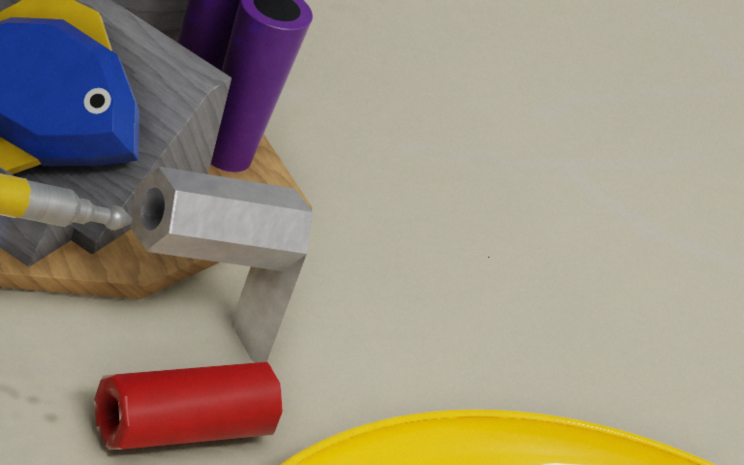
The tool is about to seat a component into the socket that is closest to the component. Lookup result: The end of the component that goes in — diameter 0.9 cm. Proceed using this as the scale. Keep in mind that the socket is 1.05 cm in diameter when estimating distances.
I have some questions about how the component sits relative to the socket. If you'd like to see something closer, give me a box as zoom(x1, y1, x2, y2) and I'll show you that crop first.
zoom(40, 150, 220, 330)
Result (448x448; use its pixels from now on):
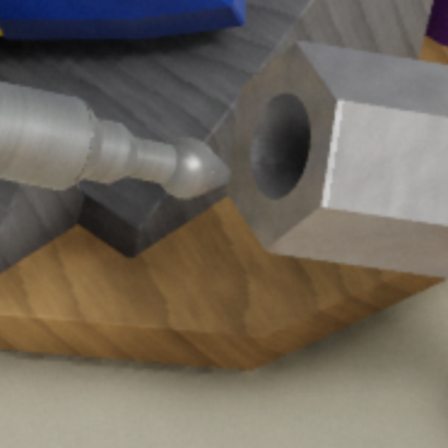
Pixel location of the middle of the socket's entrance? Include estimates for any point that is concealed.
(280, 146)
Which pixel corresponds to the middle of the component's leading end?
(226, 176)
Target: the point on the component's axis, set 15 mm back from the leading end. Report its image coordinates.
(92, 148)
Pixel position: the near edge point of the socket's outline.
(309, 150)
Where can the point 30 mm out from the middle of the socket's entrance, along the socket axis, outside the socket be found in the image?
(15, 105)
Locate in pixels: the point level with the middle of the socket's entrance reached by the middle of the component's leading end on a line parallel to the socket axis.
(279, 184)
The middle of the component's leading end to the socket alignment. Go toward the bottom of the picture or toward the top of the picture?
up
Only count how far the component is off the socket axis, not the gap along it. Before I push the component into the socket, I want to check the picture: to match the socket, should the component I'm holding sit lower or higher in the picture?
higher
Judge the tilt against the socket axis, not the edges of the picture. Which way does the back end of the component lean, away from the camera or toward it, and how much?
Away from the camera, 2 degrees.
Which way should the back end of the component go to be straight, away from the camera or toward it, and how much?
Toward the camera, 2 degrees.
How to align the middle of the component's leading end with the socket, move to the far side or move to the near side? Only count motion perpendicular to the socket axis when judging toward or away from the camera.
far side
